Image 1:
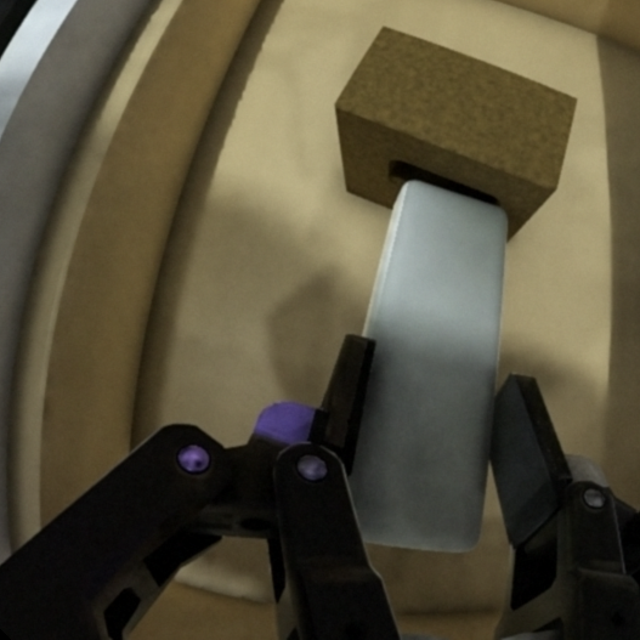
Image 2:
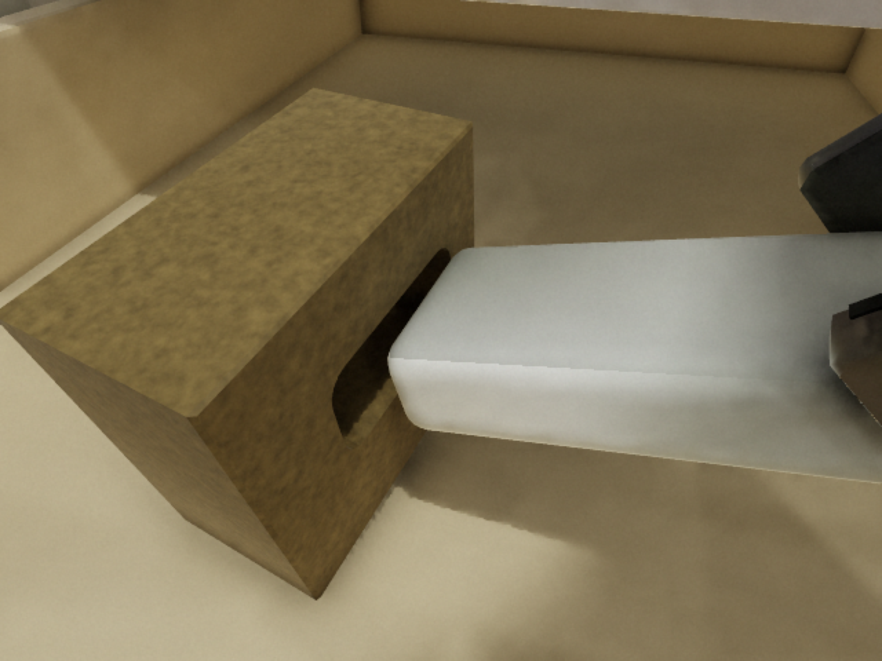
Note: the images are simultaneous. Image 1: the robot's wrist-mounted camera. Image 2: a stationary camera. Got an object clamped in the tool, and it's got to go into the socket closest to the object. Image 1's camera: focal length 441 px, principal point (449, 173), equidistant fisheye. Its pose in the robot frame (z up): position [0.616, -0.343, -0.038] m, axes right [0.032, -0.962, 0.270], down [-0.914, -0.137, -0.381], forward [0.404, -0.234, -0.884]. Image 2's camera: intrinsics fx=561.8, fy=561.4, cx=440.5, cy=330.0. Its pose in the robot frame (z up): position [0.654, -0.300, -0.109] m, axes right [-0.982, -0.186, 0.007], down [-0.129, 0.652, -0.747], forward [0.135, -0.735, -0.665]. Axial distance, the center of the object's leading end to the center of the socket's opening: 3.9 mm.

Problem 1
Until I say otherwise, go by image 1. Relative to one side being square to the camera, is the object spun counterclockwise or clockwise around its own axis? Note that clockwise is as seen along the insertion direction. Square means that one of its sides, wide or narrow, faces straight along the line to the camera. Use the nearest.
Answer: clockwise
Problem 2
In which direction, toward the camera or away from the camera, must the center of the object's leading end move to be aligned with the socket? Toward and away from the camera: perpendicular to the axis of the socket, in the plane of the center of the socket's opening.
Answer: away
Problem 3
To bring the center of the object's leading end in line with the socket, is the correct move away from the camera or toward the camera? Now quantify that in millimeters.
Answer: away, 0.9 mm
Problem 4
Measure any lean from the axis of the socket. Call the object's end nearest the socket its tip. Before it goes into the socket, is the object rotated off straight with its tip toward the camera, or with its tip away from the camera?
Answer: It's rotated with its tip away from the camera.
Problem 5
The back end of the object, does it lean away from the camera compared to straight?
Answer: No
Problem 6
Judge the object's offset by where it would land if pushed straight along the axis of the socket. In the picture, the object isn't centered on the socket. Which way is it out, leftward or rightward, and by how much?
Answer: Rightward, 5.1 mm
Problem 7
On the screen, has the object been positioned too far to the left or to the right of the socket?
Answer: It has been positioned too far to the right.
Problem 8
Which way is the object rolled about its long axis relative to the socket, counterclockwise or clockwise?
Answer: clockwise
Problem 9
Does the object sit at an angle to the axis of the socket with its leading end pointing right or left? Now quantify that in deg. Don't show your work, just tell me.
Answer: left, 9°
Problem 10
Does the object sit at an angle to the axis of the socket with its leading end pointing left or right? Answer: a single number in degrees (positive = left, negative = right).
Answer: 9
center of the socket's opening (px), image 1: (442, 191)
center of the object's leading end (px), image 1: (451, 204)
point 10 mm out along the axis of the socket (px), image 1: (433, 214)
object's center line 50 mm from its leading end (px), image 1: (432, 331)
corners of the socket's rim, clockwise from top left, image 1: (389, 155), (504, 200), (489, 222), (387, 183)
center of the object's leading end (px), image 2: (430, 331)
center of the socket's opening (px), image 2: (401, 345)
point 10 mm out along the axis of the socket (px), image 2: (445, 362)
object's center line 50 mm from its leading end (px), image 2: (700, 340)
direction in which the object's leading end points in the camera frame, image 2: [-0.90, -0.03, 0.44]
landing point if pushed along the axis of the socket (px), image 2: (413, 325)
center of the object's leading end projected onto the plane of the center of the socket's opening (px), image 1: (455, 195)
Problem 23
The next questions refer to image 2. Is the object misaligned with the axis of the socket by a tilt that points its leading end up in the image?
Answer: no
